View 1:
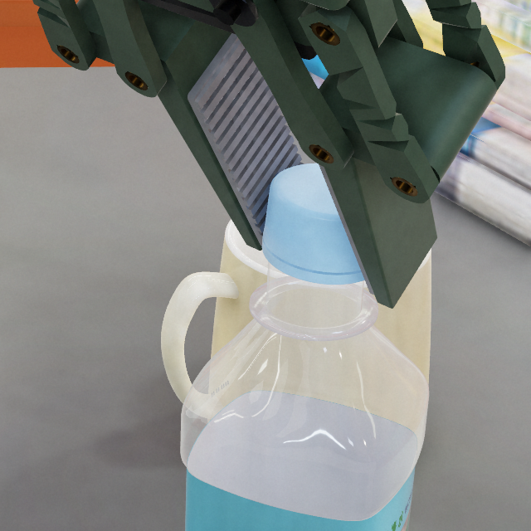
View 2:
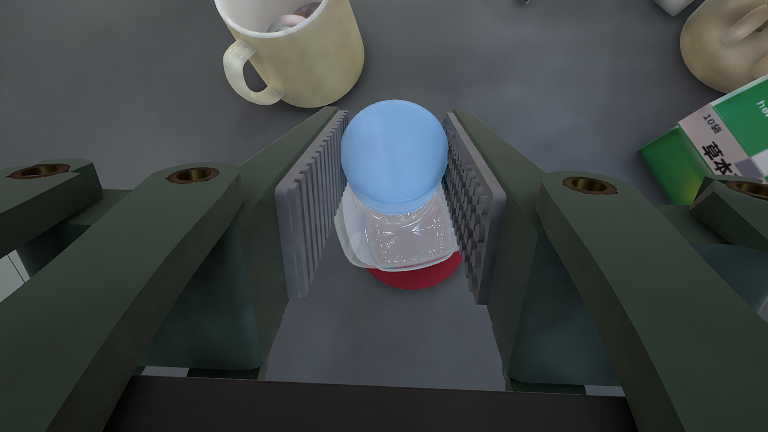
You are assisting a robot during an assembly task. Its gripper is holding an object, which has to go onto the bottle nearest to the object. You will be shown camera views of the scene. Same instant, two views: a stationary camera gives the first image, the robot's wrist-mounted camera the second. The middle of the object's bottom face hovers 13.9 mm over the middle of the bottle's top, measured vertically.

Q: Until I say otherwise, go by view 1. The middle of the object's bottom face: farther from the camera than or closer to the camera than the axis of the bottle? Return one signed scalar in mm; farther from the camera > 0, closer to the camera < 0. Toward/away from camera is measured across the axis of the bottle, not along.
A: +1.3

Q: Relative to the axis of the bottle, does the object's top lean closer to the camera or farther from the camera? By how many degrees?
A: Closer, 2°

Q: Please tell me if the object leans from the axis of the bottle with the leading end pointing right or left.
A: Left

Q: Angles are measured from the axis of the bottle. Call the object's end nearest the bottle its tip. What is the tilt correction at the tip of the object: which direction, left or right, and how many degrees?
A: Right, 4°

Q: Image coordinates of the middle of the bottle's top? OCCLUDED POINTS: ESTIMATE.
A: [314, 303]

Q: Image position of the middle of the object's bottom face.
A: [322, 254]

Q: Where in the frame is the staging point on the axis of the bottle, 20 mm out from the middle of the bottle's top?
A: [318, 234]

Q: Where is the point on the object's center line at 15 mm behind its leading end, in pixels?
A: [330, 202]

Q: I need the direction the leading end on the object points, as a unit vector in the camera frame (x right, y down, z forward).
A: [-0.10, 0.86, 0.49]

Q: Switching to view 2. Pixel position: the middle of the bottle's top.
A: [395, 184]

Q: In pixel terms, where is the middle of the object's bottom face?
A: [394, 168]

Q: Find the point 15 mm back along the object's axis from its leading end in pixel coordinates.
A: [394, 153]

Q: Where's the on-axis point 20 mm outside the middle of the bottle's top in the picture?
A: [391, 168]

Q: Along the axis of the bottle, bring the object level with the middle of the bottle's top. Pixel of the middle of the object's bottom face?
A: [397, 179]

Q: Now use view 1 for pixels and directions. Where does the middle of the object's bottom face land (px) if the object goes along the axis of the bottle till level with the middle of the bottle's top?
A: [319, 301]
